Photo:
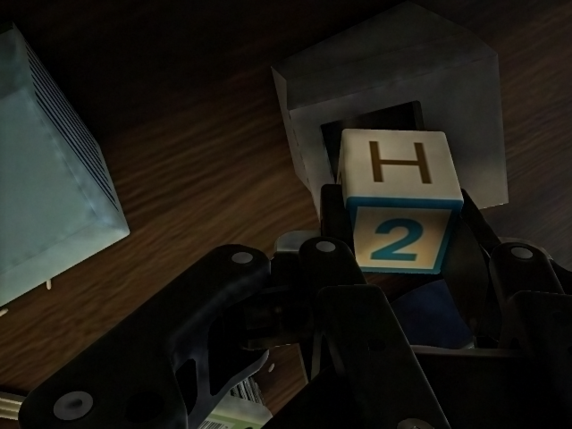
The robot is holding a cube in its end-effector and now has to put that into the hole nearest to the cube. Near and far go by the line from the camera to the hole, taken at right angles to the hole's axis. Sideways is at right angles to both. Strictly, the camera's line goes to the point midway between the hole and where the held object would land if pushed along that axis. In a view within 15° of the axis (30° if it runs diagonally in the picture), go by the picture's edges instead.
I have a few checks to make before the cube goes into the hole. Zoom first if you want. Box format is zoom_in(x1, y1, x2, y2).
zoom_in(240, 70, 450, 280)
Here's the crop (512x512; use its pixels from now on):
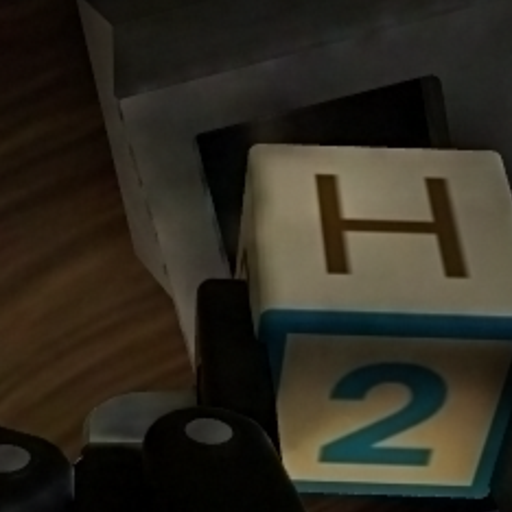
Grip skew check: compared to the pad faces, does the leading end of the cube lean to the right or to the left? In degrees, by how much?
0.3 deg left
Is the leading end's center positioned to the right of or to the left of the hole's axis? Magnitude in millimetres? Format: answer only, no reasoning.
1.6 mm right
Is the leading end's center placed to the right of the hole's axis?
Yes
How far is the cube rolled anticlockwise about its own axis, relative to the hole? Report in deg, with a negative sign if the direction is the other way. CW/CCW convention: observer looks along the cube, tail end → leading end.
-16.4
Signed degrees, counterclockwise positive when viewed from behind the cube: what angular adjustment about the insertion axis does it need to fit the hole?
+16.4
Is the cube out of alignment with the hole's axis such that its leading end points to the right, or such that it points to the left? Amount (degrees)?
7.0 deg right
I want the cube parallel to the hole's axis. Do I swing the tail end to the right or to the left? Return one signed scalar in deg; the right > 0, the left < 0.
7.0
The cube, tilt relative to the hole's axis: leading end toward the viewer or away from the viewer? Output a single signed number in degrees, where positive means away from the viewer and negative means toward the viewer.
-12.0
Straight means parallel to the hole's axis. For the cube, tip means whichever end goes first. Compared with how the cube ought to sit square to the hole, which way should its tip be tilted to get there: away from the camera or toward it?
Away from the camera
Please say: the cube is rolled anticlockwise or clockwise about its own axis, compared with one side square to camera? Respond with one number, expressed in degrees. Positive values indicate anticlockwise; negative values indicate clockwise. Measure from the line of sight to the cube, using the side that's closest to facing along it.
-14.5
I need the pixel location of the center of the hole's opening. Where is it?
[336, 214]
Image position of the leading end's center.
[357, 238]
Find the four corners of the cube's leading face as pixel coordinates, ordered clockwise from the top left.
[248, 138], [502, 146], [452, 327], [229, 320]
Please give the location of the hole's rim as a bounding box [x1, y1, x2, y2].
[189, 72, 473, 342]
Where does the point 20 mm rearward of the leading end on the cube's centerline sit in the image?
[373, 348]
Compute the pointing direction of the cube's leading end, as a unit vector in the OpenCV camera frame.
[0.03, -0.71, 0.70]
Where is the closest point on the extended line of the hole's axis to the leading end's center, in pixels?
[345, 242]
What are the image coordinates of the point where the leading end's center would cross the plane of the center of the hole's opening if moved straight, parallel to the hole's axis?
[347, 211]
